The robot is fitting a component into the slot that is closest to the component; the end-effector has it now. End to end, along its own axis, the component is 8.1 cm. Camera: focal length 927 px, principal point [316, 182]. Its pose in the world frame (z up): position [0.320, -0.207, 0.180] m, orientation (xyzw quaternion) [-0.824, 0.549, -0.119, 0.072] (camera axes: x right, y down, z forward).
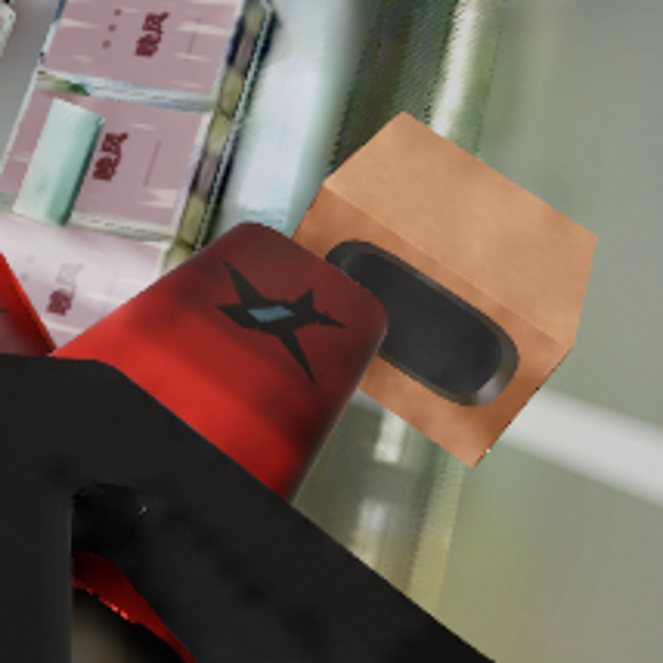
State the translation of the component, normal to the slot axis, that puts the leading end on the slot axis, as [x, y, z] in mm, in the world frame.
[-6.3, -13.3, -1.7]

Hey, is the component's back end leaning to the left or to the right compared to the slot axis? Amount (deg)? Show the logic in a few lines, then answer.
Leading end at [305, 286]
30 mm back along its center line: [219, 381]
If it were straight, that would be at [195, 411]
The difference has a component of 24.7 px to the right
At about 9.54 px/mm, that's 24.7 / 9.54 = 2.6 mm
Its back end leans asin(2.6 / 30) = 5° that way, so its leading end points to the left
Answer: Right, 5 deg

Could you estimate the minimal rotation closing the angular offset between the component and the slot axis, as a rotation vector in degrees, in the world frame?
[-3, -8, 0]

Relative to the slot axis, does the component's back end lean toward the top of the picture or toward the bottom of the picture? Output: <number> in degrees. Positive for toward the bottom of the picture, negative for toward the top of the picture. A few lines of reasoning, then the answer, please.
Leading end at [305, 286]
30 mm back along its center line: [219, 381]
If it were straight, that would be at [195, 411]
The difference has a component of 33.3 px toward the top of the picture
At about 9.03 px/mm, that's 33.3 / 9.03 = 3.7 mm
Its back end leans asin(3.7 / 30) = 7° that way, so its leading end points toward the bottom of the picture
Answer: -7

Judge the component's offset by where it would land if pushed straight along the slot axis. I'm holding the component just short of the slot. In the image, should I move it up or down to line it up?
down
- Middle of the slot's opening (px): [412, 323]
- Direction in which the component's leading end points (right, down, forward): [0.26, -0.20, 0.94]
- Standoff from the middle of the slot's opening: 14.8 mm
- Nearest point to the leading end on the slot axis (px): [382, 375]
